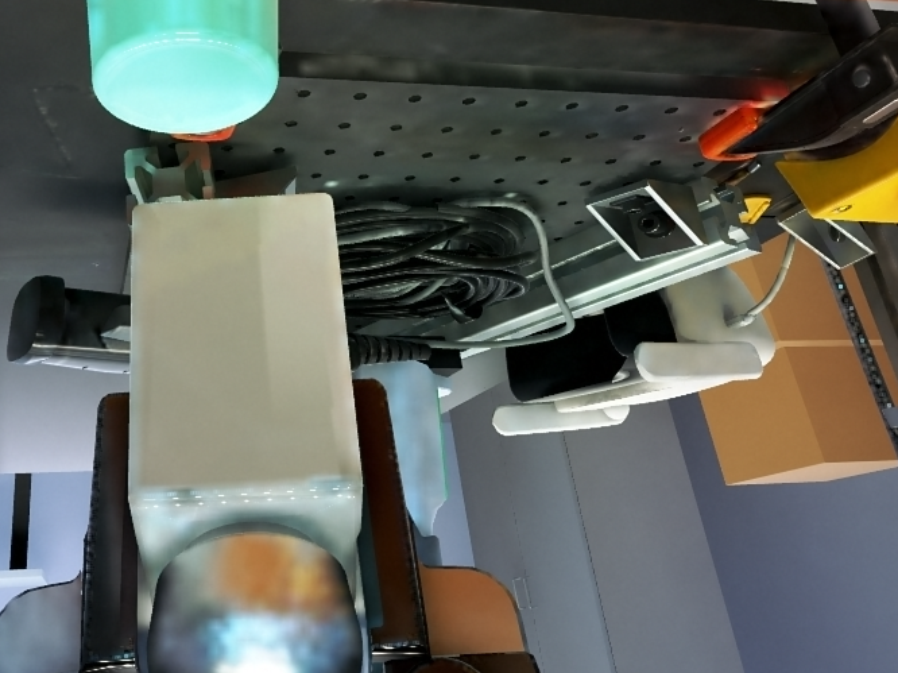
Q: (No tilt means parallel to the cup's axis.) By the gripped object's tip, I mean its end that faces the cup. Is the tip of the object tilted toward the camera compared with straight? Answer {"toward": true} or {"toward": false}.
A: {"toward": false}
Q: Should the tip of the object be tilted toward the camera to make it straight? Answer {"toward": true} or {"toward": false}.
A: {"toward": true}
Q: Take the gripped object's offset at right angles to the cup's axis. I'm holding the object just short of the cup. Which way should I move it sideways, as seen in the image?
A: Left.
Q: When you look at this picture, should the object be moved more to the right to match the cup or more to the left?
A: left
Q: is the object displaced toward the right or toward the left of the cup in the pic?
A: toward the right
